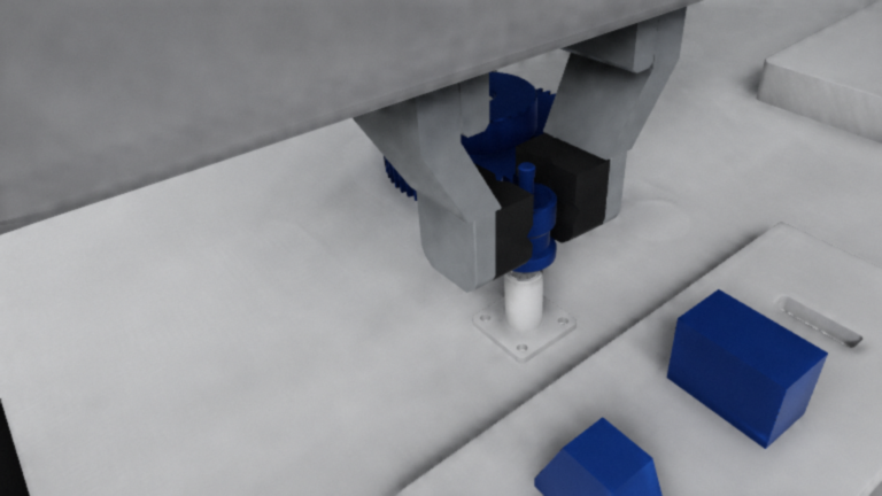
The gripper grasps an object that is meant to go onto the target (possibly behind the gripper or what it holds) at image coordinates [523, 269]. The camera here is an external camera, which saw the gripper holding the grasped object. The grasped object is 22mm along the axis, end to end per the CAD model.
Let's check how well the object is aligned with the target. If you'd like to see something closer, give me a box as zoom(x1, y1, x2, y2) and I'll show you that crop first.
zoom(450, 130, 630, 310)
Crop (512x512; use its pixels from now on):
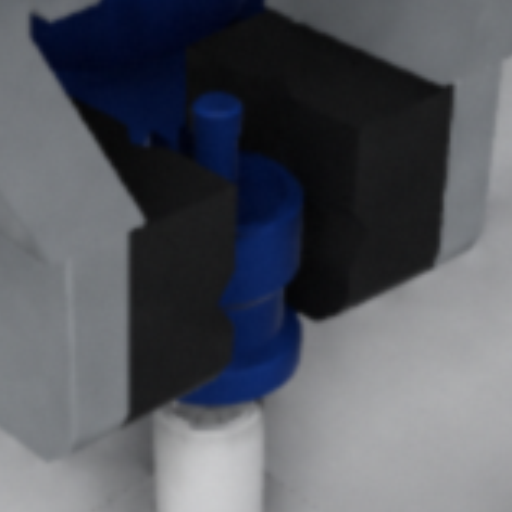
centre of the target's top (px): (208, 397)
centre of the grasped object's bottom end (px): (209, 355)
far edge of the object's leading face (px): (208, 303)
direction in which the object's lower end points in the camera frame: [0.04, 0.81, 0.58]
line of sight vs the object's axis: 54°
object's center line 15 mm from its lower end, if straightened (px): (207, 191)
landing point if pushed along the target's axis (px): (209, 376)
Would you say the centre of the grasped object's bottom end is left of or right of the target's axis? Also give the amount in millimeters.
0.1 mm right
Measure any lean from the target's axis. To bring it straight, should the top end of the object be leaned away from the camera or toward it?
Lean it 3 degrees toward the camera.
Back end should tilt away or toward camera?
toward
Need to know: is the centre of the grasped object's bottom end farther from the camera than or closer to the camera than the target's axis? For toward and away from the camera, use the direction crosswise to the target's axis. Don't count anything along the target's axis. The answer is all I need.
farther
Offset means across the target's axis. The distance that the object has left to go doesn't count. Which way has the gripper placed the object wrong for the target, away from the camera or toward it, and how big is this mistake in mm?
Away from the camera, 2.5 mm.
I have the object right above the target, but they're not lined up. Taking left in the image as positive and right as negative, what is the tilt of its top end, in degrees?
-2°
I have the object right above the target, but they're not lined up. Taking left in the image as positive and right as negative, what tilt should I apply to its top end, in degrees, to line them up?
2°
